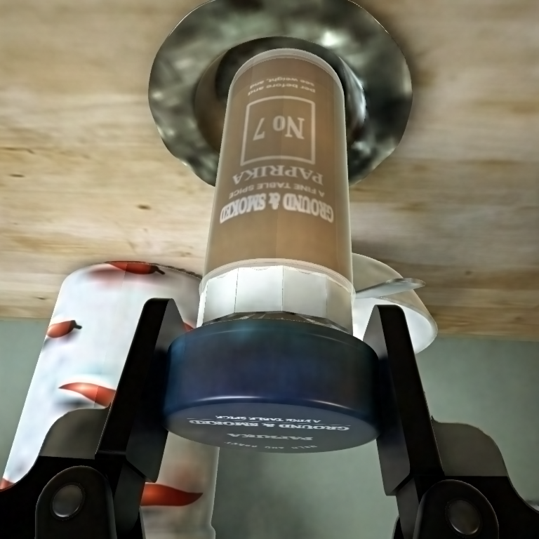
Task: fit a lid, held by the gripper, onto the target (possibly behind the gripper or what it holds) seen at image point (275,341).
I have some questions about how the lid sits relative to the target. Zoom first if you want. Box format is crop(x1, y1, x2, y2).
crop(100, 140, 430, 470)
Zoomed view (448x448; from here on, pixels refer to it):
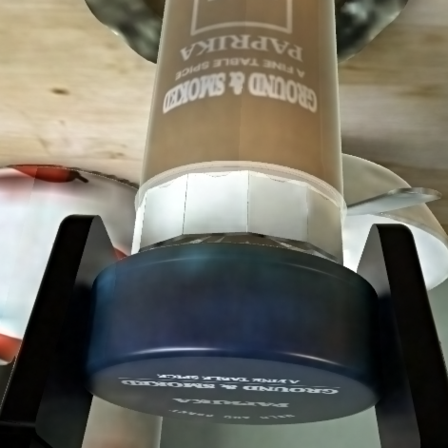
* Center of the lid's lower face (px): (234, 305)
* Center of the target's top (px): (237, 274)
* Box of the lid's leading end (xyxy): [92, 241, 378, 348]
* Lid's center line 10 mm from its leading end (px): (231, 360)
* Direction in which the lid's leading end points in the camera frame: [0.05, -0.83, 0.55]
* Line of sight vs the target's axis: 71 deg
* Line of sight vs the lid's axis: 69 deg
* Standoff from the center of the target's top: 10 mm
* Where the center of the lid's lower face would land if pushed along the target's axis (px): (236, 252)
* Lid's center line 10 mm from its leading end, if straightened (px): (232, 361)
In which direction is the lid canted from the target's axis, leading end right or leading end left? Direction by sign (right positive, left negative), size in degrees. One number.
0
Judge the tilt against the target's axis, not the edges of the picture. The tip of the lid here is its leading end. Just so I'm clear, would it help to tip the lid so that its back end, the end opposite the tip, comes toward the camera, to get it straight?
No
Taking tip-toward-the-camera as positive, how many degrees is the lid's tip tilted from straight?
-5 degrees
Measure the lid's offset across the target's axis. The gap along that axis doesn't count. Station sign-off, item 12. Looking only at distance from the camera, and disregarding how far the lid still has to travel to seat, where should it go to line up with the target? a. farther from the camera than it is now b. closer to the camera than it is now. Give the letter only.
a
